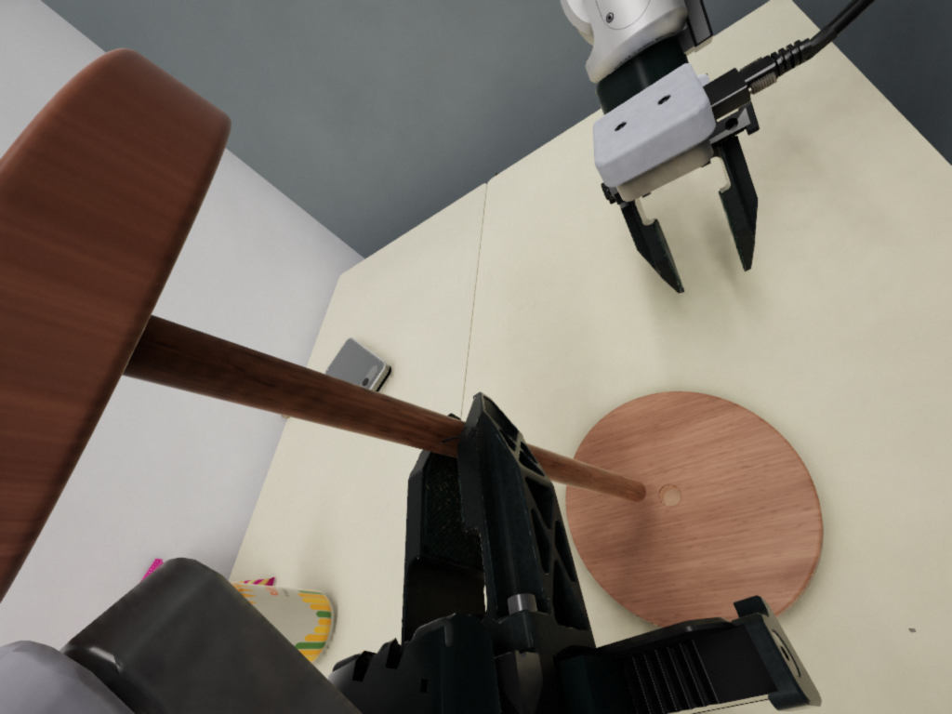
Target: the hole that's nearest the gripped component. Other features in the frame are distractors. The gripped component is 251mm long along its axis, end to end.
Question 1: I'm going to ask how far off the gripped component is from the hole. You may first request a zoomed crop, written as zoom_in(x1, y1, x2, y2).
zoom_in(580, 430, 690, 540)
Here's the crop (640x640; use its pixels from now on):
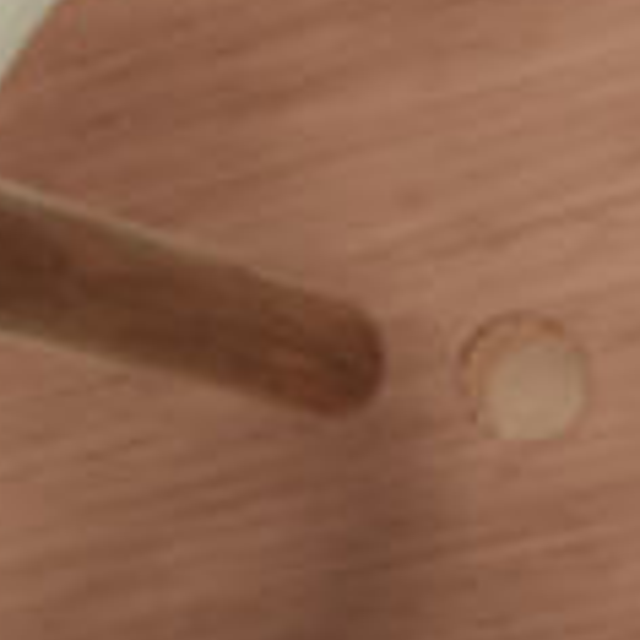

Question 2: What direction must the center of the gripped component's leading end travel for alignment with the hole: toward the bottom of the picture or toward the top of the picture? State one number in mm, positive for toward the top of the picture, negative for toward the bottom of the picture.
4.4

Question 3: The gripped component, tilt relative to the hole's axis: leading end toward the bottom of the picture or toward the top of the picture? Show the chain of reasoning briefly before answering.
Leading end at x=326, y=355
50 mm back along its center line: x=97, y=288
If it were straight, that would be at x=126, y=211
The difference has a component of 67.6 px toward the bottom of the picture
At about 11.72 px/mm, that's 67.6 / 11.72 = 5.8 mm
Its rear end leans asin(5.8 / 50) = 7° that way, so its leading end points toward the top of the picture
Answer: up

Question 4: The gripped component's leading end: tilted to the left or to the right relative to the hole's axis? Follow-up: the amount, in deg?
5° right
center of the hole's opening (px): x=522, y=378
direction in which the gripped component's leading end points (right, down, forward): [0.66, 0.34, 0.67]
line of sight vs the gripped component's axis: 22°
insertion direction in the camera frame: [0.61, 0.47, 0.64]
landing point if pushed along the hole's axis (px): x=438, y=435
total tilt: 8°
